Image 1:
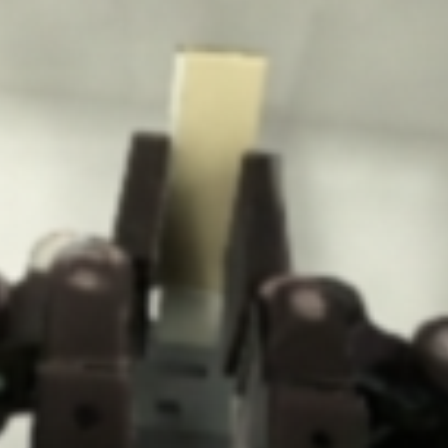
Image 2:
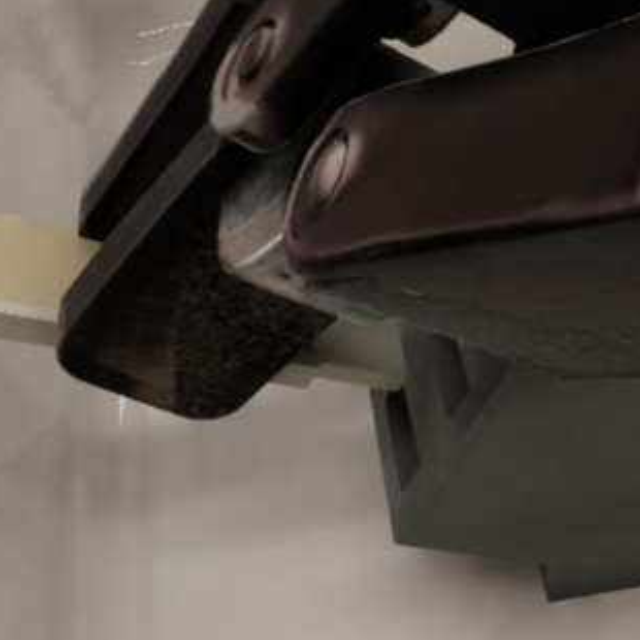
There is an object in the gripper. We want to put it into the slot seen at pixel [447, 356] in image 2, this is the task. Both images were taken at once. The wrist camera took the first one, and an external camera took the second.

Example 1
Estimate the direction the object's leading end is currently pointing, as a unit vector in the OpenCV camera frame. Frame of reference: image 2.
[0.93, 0.13, 0.35]
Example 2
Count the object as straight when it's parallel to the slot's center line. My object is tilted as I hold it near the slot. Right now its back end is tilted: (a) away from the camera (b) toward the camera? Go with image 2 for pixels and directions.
b
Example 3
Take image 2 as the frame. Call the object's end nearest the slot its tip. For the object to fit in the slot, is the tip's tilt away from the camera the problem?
Yes
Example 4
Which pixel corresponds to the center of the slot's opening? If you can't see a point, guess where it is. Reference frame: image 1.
(164,368)
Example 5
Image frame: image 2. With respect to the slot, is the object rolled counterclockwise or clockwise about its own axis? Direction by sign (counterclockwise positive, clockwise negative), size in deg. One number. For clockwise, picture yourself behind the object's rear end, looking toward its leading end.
-4
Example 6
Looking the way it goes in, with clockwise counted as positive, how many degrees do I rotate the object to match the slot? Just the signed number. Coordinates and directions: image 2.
-4
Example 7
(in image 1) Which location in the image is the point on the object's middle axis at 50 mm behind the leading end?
(217,85)
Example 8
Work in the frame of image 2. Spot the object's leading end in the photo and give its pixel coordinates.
(397,346)
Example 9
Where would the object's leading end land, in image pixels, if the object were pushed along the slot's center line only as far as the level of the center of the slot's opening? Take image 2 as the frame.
(430,353)
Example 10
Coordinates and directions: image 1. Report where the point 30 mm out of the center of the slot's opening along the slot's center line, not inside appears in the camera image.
(185,224)
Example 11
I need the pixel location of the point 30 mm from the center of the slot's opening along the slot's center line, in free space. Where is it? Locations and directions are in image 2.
(205,309)
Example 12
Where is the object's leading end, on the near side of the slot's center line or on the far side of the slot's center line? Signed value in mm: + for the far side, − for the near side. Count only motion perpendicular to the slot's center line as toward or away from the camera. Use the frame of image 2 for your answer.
5.2
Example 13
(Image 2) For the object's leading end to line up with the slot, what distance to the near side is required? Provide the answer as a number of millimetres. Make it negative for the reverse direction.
5.2
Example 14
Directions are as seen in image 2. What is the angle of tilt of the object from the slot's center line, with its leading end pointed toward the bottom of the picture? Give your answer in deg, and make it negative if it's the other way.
-1
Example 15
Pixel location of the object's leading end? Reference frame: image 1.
(185,341)
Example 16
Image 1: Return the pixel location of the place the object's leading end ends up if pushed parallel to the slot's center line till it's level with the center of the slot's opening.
(182,361)
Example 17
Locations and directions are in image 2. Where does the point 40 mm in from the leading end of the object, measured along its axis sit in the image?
(72,287)
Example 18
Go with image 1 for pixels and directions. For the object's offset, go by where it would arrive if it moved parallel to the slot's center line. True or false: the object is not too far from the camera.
False
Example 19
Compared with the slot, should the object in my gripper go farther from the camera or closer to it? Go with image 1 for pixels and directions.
It should go closer to the camera.
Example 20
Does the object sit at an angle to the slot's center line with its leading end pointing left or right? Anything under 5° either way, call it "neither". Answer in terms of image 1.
neither
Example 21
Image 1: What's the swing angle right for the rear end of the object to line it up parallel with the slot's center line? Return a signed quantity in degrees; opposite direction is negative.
2
